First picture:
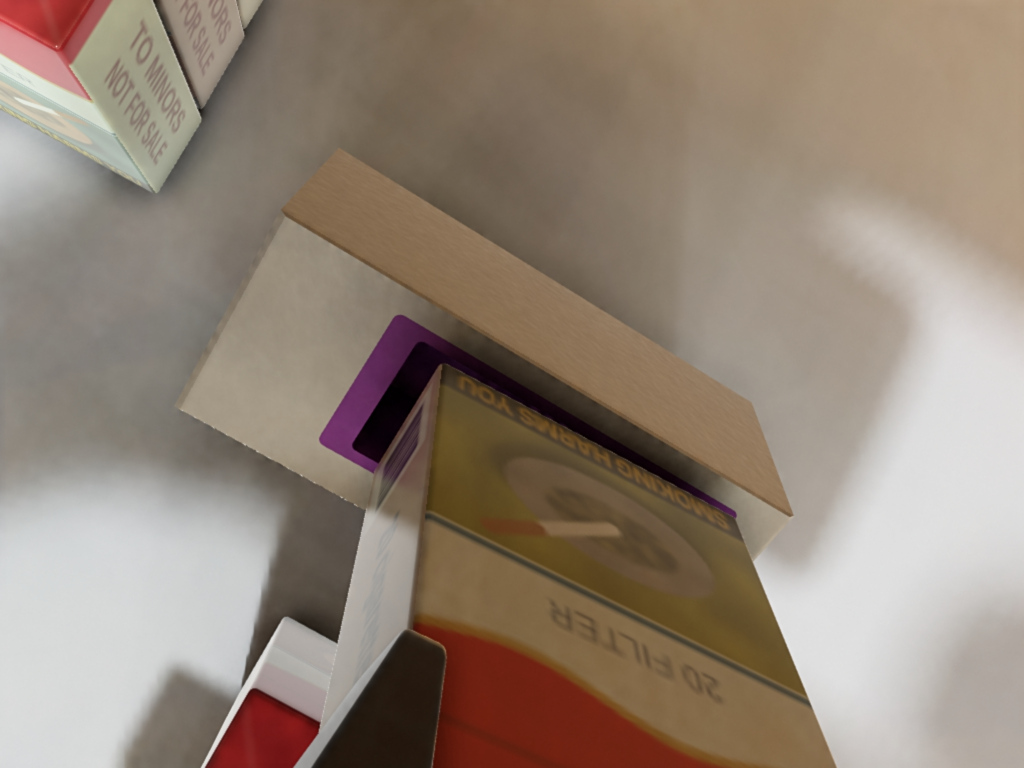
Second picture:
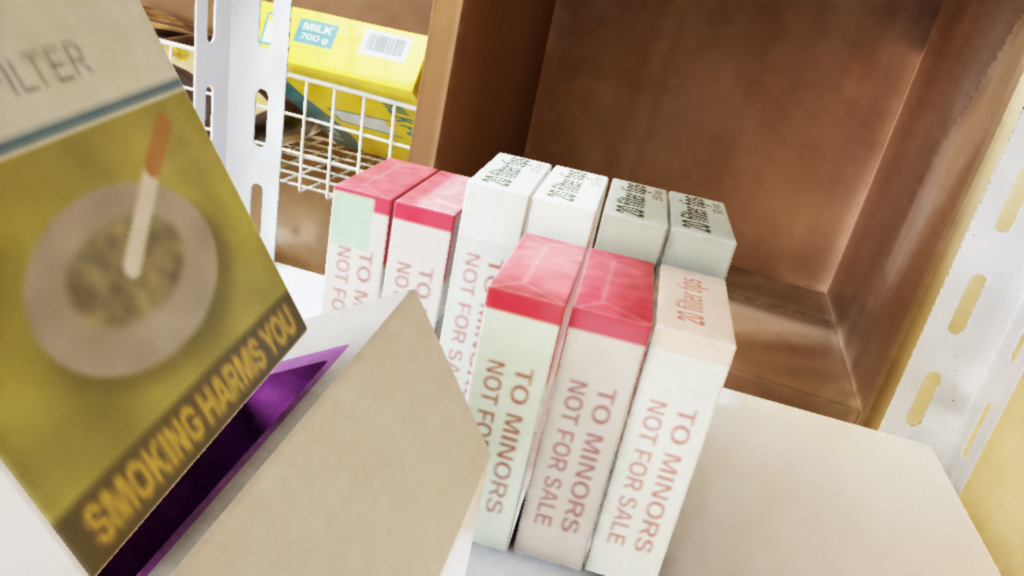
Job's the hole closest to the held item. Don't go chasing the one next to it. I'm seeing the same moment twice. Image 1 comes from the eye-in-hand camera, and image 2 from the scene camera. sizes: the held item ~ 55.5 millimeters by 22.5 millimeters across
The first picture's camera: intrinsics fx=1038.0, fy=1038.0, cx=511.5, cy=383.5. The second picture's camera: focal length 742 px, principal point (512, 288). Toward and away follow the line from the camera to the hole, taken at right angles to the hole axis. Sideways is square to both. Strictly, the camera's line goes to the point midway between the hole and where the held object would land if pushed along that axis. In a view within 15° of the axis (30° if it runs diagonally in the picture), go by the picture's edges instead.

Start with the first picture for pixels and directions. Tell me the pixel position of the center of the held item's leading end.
(557, 494)

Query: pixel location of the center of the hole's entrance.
(529, 478)

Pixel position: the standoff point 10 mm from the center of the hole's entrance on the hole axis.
(527, 509)

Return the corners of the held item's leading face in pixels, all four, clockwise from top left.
(441, 358), (737, 516), (660, 614), (372, 471)

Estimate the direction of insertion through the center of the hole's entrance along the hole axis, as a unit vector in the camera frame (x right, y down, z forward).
[0.05, -0.42, 0.91]

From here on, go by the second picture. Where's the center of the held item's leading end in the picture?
(166, 439)

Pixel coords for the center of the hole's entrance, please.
(187, 465)

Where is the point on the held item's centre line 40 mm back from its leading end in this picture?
(7, 192)

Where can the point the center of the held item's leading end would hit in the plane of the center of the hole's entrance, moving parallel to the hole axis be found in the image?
(190, 476)

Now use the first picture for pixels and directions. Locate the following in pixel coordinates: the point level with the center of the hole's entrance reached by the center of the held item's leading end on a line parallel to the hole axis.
(558, 473)

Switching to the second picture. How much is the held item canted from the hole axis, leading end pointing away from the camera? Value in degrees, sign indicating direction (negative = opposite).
4

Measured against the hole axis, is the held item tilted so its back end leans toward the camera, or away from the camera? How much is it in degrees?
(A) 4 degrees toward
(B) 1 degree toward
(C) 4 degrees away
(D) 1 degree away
A

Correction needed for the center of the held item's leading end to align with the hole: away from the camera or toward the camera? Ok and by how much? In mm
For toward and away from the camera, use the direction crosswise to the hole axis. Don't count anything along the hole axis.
away, 4.9 mm

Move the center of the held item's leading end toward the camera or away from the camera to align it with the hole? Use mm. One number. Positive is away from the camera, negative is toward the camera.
4.9

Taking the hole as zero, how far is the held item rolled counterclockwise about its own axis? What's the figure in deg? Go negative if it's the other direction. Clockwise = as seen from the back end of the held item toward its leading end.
1

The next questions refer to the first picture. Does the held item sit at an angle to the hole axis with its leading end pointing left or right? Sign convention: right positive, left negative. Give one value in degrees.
-4
